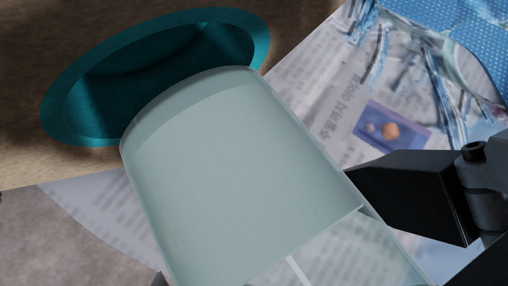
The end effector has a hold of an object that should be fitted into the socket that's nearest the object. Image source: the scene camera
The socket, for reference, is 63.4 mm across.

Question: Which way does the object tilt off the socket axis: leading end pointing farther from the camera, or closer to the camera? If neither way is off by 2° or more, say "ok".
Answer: Farther

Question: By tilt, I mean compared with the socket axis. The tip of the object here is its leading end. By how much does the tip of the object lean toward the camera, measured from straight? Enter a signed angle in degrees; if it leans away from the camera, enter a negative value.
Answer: -3°

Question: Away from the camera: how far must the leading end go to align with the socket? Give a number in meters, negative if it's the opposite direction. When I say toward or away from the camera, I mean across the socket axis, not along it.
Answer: -0.0088

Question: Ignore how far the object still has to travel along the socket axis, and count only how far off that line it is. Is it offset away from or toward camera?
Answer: Away

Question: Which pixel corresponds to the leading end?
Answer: [191, 114]

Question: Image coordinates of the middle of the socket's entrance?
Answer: [166, 88]

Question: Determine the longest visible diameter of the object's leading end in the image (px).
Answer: 159

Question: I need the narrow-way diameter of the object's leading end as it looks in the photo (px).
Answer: 63

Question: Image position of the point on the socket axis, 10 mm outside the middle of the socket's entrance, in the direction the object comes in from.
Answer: [178, 115]

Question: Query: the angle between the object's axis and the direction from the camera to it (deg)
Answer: 67

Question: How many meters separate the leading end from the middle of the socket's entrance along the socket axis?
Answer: 0.0084 m

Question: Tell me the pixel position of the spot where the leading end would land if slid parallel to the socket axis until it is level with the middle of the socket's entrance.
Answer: [181, 94]

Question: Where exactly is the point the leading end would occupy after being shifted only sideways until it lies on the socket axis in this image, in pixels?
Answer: [176, 110]
